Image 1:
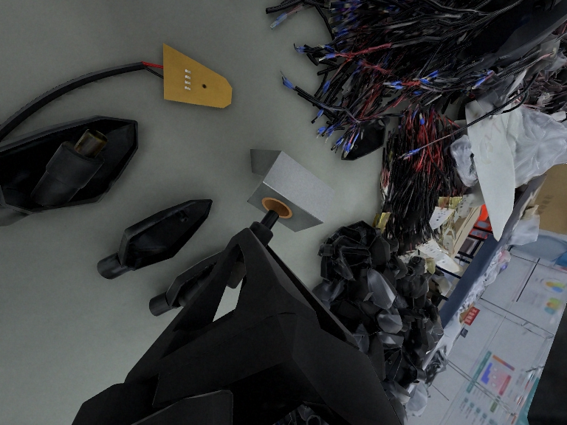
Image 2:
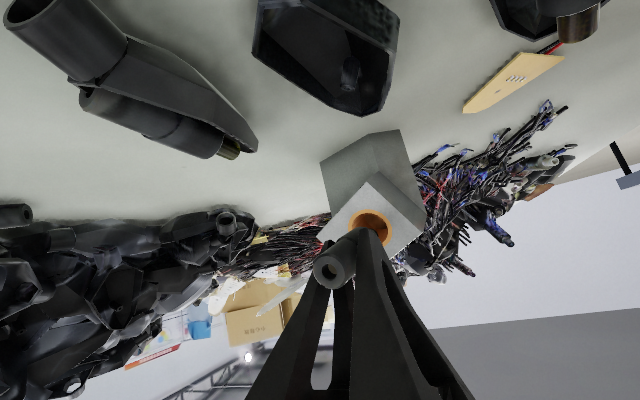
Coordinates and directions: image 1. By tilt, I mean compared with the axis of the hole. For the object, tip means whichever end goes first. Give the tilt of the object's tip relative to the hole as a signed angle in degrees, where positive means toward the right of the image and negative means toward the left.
+7.0°

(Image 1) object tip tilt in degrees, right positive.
7.0

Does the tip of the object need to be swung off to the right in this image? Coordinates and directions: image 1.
No.

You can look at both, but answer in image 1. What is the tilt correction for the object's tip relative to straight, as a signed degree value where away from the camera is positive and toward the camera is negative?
+5.7°

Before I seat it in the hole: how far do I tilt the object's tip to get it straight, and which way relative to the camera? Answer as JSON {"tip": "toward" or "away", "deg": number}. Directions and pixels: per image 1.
{"tip": "away", "deg": 5.7}

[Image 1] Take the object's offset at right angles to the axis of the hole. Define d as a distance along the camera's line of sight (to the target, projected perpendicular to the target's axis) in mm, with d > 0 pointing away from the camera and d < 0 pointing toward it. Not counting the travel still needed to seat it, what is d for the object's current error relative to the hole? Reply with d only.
-3

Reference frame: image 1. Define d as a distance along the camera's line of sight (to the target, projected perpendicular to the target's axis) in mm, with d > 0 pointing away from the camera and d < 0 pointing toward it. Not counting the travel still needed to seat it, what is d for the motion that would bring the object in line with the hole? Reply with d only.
3
